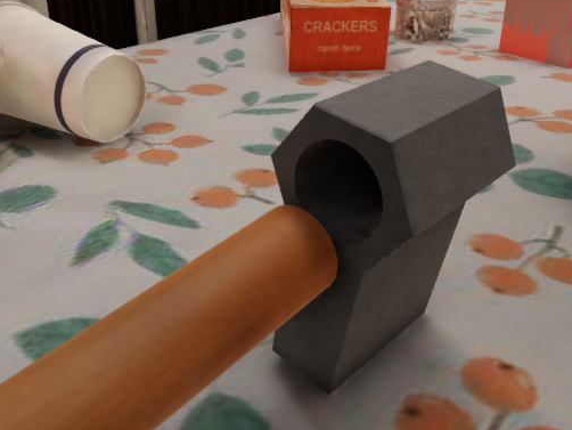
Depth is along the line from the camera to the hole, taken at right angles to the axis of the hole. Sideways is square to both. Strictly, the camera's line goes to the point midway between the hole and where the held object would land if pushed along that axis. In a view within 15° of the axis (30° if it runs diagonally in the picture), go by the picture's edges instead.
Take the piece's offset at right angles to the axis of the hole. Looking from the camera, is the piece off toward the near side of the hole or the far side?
Far side
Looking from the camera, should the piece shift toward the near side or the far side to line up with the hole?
Near side
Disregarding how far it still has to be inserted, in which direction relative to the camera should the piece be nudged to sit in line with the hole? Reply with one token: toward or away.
toward
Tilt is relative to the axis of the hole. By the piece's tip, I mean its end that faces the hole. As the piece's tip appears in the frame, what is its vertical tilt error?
Tip tilted up
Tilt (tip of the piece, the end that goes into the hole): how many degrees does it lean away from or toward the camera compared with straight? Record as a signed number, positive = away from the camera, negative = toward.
-3°
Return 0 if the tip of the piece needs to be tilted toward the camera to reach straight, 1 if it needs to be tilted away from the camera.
1
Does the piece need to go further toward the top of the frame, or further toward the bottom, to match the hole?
Further toward the top
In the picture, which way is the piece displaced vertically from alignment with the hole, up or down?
Down
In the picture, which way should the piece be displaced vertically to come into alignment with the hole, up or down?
Up
